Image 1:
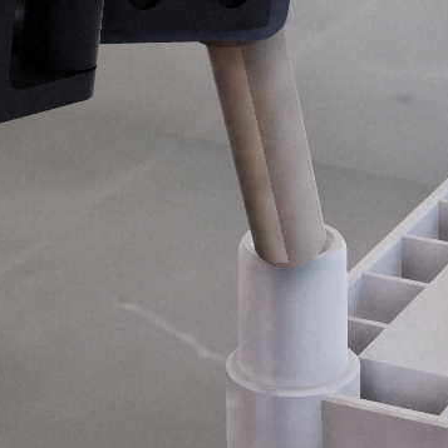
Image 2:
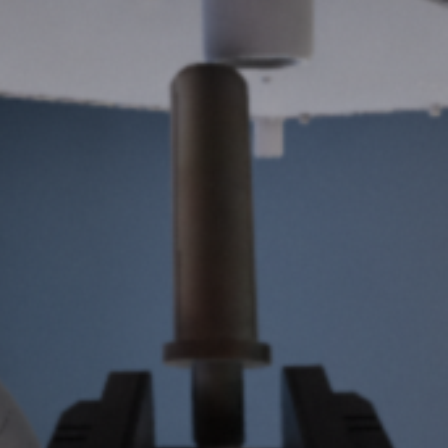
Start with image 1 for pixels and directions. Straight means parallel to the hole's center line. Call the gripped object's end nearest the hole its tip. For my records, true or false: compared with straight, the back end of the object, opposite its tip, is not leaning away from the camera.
True

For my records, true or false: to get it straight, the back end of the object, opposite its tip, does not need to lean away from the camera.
False

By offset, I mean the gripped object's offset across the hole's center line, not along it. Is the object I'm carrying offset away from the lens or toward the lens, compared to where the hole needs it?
It's offset toward the lens.

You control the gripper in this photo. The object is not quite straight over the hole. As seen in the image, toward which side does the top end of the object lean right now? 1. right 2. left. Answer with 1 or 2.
2

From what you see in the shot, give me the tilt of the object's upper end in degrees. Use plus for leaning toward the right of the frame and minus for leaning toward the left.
-11°
